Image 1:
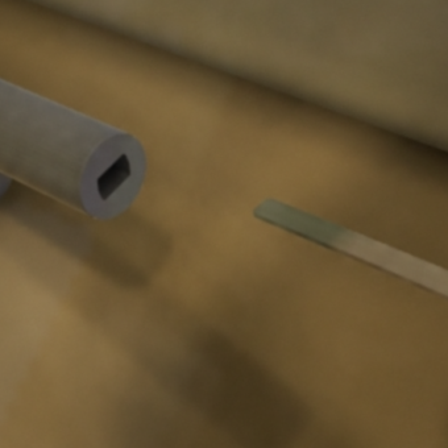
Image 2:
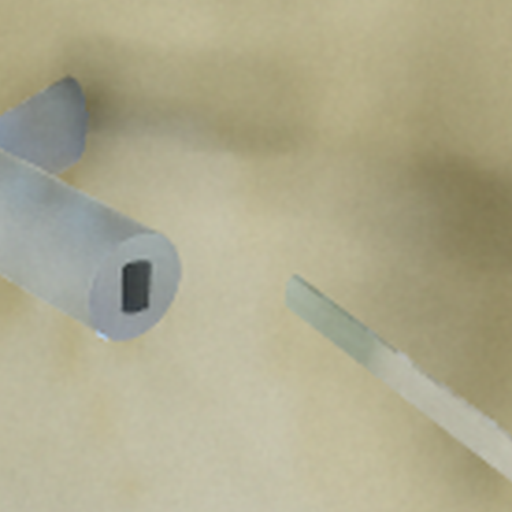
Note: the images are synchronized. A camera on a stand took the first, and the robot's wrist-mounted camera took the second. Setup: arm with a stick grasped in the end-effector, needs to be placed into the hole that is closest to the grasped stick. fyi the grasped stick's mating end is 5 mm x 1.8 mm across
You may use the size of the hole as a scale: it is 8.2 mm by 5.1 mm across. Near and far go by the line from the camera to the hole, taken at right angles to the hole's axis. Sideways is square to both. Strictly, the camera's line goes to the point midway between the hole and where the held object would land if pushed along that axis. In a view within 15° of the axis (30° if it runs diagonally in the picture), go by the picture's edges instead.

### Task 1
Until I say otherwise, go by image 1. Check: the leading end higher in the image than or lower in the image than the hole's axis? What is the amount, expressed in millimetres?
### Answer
5.8 mm higher
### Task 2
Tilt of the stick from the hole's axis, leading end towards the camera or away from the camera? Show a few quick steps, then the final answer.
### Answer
If it were straight, the stick would be seen about 56° from end-on
It's seen about 48° from end-on
Its tail end leans 56 - 48 = 8° towards the camera, so its leading end points away from the camera
Answer: Away
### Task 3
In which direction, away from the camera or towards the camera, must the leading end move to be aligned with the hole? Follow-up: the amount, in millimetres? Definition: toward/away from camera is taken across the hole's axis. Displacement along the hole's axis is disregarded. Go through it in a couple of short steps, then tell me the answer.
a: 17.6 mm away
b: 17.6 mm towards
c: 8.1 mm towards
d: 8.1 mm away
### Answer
Image 1: leading end at x=261, y=206, hole at x=114, y=177
Image 2: leading end at x=289, y=288, hole at x=136, y=287
Let g be the gap along the axis, d the offset away from image 1's camera, and s the offset downward in image 1
s ≈ -5.8 mm
In image 1 it looks 25.0 mm out along the axis: 0.75 g + 0.66 d + 0.01 s = 25.0
In image 2 it looks -9.6 mm across the axis (down is positive): -0.93 d + 0.36 s = -9.6
Solving: g = 26.3 mm, d = 8.1 mm
Answer: c
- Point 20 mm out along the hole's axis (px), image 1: x=195, y=214
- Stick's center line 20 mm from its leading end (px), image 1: x=345, y=245
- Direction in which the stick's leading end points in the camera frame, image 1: [-0.66, -0.35, 0.67]
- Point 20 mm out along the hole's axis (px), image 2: x=231, y=340
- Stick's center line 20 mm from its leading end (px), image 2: x=386, y=361
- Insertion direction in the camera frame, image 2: [-0.74, -0.32, 0.59]
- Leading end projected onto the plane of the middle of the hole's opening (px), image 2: x=160, y=221
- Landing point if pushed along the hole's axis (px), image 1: x=153, y=159
